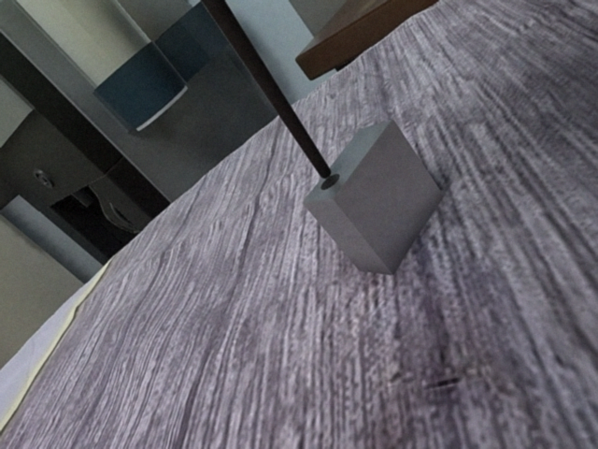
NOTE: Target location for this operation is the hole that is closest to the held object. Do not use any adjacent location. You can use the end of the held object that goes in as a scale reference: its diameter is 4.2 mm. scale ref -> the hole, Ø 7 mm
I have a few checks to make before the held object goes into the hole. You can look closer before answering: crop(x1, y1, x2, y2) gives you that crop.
crop(260, 100, 370, 210)
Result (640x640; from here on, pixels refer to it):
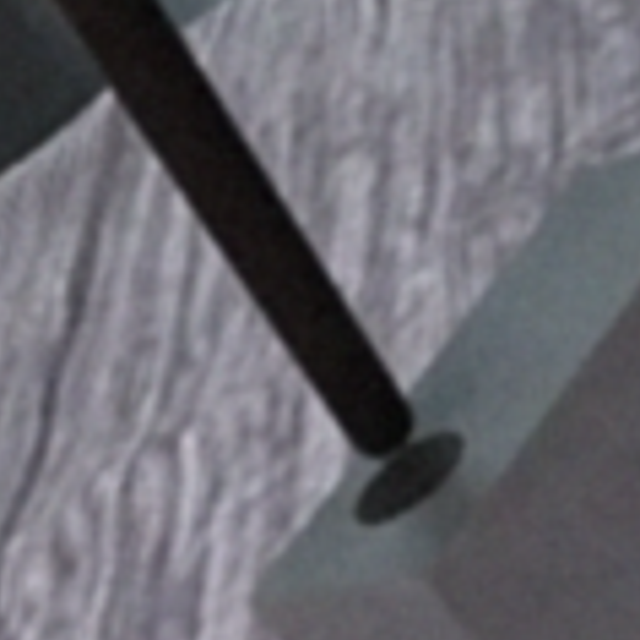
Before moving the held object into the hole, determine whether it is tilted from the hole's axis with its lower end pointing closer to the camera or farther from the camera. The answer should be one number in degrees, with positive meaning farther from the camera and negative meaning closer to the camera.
-1
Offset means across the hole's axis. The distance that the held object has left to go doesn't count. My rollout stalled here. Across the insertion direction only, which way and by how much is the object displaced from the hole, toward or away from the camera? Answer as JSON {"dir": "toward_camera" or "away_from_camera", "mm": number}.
{"dir": "away_from_camera", "mm": 3.3}
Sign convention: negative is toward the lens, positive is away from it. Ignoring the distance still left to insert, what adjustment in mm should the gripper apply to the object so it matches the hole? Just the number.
-3.3
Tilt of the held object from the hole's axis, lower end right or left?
left
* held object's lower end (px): (392, 443)
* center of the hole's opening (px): (409, 478)
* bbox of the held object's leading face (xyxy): [361, 420, 423, 465]
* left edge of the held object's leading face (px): (362, 463)
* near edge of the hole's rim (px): (425, 499)
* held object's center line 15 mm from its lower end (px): (241, 209)
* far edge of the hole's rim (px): (393, 458)
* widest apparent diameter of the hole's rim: 136 px
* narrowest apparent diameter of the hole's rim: 51 px
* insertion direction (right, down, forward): [0.60, 0.69, 0.41]
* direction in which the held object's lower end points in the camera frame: [0.54, 0.75, 0.39]
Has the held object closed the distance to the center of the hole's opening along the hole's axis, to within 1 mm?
yes
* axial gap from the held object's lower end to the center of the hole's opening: 0.8 mm
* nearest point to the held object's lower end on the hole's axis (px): (400, 466)
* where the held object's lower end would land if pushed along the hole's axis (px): (400, 454)
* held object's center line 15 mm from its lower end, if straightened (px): (223, 225)
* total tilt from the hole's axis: 5°
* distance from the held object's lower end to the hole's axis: 3.4 mm
